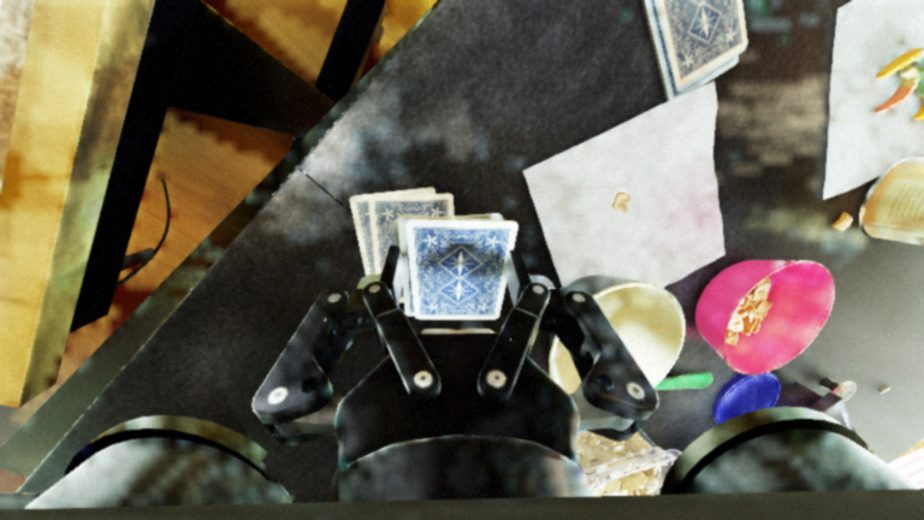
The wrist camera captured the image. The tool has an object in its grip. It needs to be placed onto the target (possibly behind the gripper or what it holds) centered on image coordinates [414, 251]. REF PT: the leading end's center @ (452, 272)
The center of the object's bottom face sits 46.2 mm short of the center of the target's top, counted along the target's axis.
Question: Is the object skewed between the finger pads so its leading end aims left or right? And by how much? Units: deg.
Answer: Can't tell exactly from this view: somewhere between 17° left and 21° right. I'd look again from closer, or from another side.
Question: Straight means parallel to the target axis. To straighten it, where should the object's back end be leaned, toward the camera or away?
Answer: It should be leaned toward the camera.
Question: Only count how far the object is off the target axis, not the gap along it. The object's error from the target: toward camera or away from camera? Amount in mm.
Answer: Away from camera, 7.2 mm.
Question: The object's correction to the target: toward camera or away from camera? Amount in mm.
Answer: Toward camera, 7.2 mm.
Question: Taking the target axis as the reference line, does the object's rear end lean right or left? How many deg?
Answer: Left, 12°
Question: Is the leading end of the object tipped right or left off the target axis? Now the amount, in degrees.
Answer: Right, 12°
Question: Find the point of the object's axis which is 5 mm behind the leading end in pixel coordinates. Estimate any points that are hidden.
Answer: (452, 277)
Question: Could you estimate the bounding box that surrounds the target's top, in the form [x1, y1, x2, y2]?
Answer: [367, 193, 454, 304]
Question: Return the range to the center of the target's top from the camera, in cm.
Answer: 23.8 cm
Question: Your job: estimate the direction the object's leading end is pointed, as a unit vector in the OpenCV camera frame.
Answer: [-0.02, -0.66, 0.75]
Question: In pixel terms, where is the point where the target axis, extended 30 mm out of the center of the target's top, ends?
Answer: (415, 263)
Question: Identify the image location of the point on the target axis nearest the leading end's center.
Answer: (416, 271)
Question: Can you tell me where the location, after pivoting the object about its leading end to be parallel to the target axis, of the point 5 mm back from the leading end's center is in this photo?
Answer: (454, 275)
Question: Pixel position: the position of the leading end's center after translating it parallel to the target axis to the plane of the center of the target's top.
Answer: (444, 252)
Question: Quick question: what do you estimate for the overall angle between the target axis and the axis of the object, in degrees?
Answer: 24°
